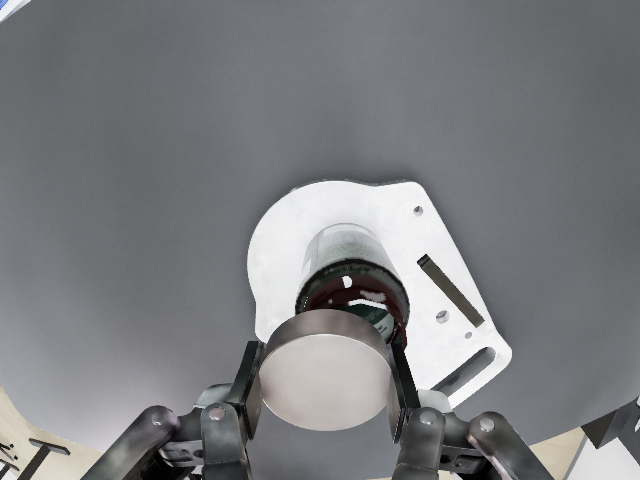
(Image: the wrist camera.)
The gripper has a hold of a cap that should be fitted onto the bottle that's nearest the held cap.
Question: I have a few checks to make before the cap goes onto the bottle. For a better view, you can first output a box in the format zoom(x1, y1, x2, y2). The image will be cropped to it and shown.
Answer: zoom(190, 190, 480, 480)
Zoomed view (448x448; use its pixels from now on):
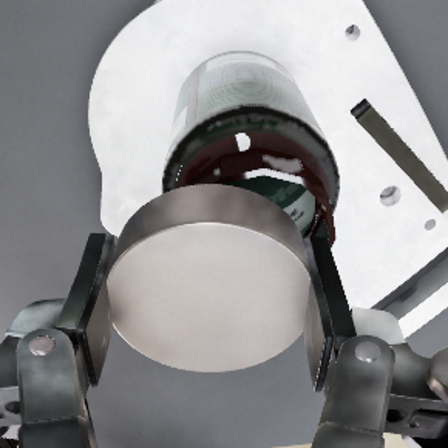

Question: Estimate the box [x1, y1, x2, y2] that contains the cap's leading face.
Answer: [115, 183, 305, 330]

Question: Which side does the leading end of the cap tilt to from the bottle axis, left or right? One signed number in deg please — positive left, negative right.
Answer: 0

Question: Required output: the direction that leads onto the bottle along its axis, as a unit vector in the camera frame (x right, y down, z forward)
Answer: [0.02, -0.29, 0.96]

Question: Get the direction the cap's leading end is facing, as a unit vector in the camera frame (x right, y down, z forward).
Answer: [0.03, -0.29, 0.96]

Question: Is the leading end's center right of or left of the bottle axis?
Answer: Left

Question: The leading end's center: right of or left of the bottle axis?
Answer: Left

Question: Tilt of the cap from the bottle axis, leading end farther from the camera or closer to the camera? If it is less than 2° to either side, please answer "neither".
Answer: neither

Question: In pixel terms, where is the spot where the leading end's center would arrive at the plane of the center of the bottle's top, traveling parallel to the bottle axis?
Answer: (210, 244)

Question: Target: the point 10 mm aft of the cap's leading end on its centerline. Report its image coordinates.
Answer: (210, 288)

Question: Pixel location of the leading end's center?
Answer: (210, 265)

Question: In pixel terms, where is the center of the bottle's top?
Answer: (258, 239)
